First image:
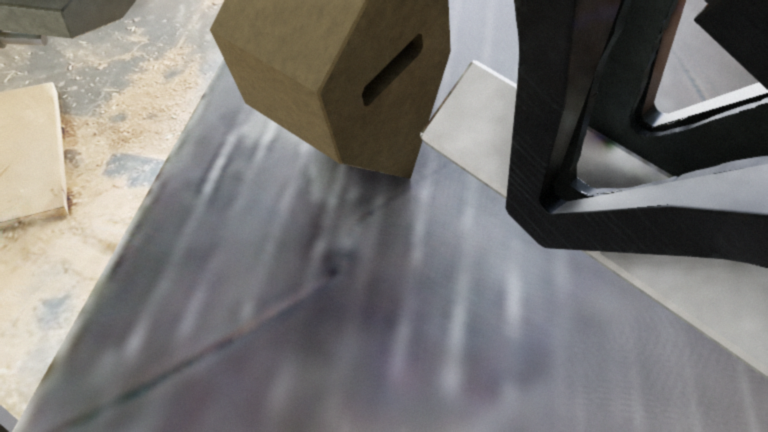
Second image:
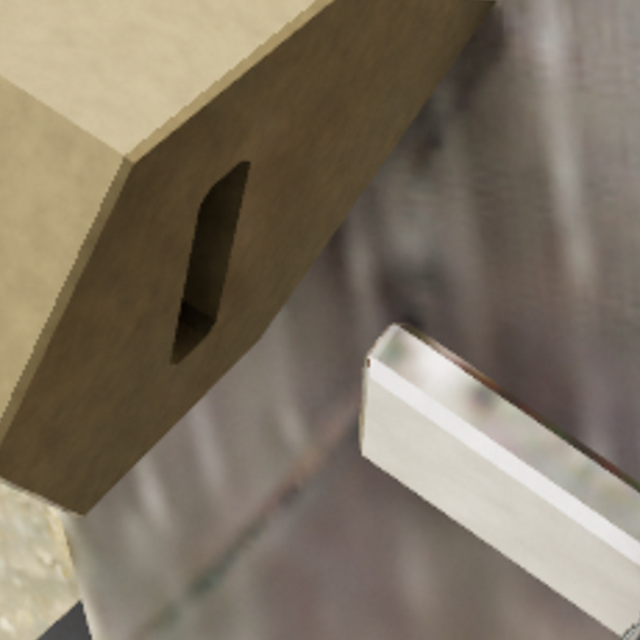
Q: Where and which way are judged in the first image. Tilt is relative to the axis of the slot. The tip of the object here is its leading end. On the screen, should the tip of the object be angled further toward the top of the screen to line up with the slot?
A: No
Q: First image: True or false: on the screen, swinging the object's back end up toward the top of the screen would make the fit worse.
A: False
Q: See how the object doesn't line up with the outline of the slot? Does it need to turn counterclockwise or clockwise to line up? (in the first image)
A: clockwise
